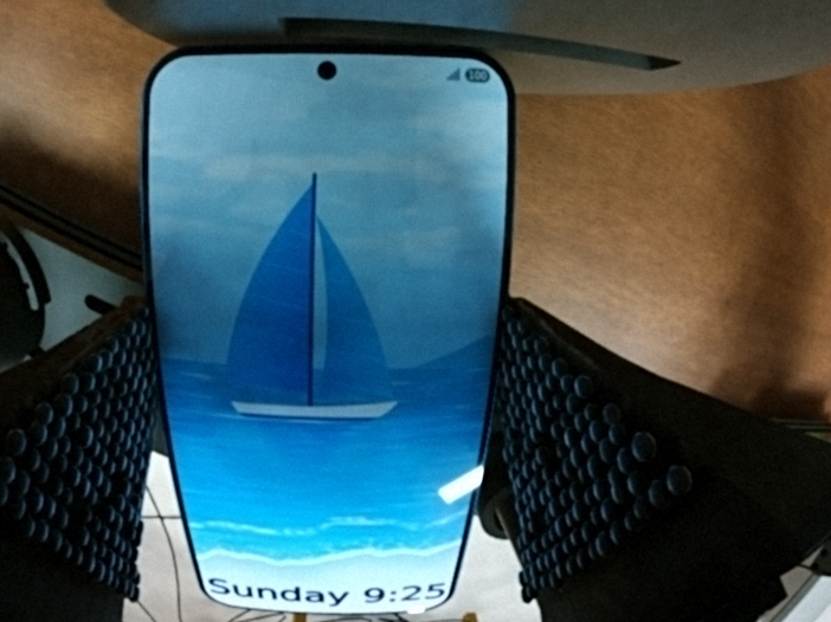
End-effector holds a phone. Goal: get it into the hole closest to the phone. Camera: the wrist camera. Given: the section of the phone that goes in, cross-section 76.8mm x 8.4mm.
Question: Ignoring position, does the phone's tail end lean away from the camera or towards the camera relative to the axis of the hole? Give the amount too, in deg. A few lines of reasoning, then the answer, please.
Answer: If it were straight, the phone would be seen about 77° from end-on
It's seen about 76° from end-on
Its tail end leans 77 - 76 = 1° towards the camera, so its leading end points away from the camera
Answer: 1° towards

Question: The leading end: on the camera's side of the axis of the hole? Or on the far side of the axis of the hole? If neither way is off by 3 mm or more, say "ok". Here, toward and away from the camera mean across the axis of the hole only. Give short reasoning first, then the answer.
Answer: Leading end at (333, 44), hole at (501, 41)
Gap along the axis ≈ 0.7 mm
Pushed straight in, it lands at (333, 41)
Its miss has a component of 6.9 px away from the camera
Scale that way ≈ 1.27 px/mm
Offset = 6.9 / 1.27 = 5.4 mm
Answer: Far side

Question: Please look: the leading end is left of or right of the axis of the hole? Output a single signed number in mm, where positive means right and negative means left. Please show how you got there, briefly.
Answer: Leading end at (333, 44), hole at (501, 41)
Gap along the axis ≈ 0.7 mm
Pushed straight in, it lands at (333, 41)
Its miss has a component of 169.3 px left
Scale that way ≈ 5.22 px/mm
Offset = 169.3 / 5.22 = 32.4 mm
Answer: -32.4

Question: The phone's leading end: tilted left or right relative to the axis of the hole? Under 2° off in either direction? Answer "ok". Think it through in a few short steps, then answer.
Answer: Leading end at (333, 44)
50 mm back along its center line: (326, 292)
If it were straight, that would be at (322, 291)
The difference has a component of 4.2 px right
At about 4.83 px/mm, that's 4.2 / 4.83 = 0.9 mm
Its tail end leans asin(0.9 / 50) = 1° that way, so its leading end points left
Answer: ok

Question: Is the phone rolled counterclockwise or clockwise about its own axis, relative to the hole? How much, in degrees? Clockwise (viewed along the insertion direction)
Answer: 0°
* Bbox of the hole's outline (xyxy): [275, 17, 687, 71]
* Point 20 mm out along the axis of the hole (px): (499, 148)
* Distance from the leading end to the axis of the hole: 32.9 mm
